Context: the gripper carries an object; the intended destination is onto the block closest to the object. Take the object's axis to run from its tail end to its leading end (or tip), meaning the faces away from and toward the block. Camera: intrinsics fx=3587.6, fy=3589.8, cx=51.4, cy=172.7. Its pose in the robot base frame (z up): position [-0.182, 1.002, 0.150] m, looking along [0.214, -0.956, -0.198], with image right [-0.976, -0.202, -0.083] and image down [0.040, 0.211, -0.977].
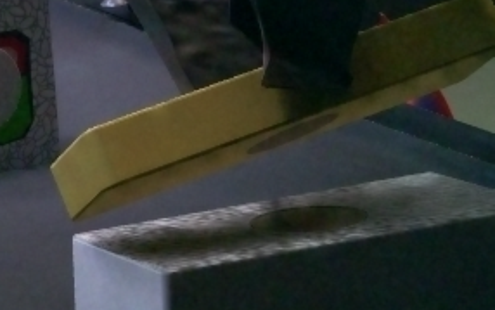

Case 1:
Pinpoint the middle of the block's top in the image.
(306, 218)
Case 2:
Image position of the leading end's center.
(292, 134)
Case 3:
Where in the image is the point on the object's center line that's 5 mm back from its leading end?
(281, 106)
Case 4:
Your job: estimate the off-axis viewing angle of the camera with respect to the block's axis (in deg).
78
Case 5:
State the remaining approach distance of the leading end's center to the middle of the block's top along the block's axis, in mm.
15 mm
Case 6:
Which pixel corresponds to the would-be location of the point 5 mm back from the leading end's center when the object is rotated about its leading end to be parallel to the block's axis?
(290, 104)
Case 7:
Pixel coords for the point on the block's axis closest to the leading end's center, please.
(300, 132)
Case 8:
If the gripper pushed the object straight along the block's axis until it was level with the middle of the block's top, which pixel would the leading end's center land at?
(298, 220)
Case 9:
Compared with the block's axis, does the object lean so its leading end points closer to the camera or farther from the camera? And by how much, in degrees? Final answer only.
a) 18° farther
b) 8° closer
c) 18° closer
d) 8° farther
c
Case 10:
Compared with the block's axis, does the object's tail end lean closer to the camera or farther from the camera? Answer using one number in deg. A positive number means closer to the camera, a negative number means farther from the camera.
-18
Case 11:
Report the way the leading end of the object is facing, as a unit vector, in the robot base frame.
[-0.36, 0.25, -0.90]
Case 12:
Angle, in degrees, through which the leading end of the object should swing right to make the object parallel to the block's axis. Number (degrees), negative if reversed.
-19
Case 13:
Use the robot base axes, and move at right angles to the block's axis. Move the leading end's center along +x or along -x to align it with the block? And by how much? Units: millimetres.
1 mm -x
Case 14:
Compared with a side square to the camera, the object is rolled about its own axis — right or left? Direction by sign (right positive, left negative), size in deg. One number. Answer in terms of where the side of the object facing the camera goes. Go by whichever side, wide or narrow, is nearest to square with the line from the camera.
21
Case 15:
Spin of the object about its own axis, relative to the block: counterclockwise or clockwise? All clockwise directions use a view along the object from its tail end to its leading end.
clockwise
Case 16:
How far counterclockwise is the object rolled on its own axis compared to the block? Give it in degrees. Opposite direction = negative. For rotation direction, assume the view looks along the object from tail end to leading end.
-5
